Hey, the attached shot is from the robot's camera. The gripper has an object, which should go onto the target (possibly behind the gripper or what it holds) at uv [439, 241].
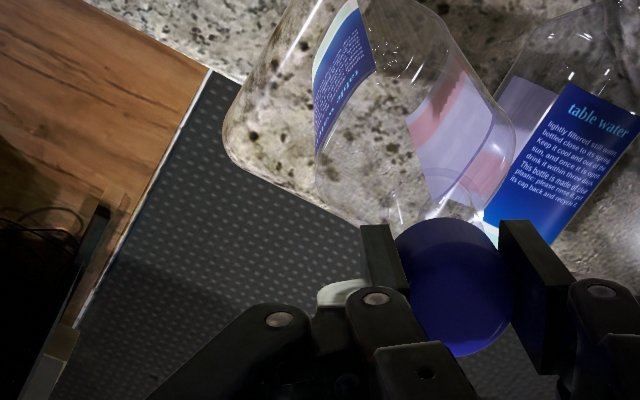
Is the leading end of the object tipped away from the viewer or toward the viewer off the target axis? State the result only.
Away
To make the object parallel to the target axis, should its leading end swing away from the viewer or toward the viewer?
Toward
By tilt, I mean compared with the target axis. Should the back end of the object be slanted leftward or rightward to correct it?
It should be slanted leftward.
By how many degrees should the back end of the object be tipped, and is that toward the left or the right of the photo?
4°, toward the left.
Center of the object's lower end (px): [439, 272]
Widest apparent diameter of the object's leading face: 119 px
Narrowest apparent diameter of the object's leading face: 105 px
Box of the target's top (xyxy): [395, 203, 484, 277]
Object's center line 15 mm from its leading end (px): [451, 298]
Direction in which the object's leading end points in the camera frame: [-0.02, -0.32, 0.95]
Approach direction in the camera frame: [-0.03, -0.52, 0.85]
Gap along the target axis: 13.4 mm
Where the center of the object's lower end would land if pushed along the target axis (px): [431, 242]
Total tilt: 13 degrees
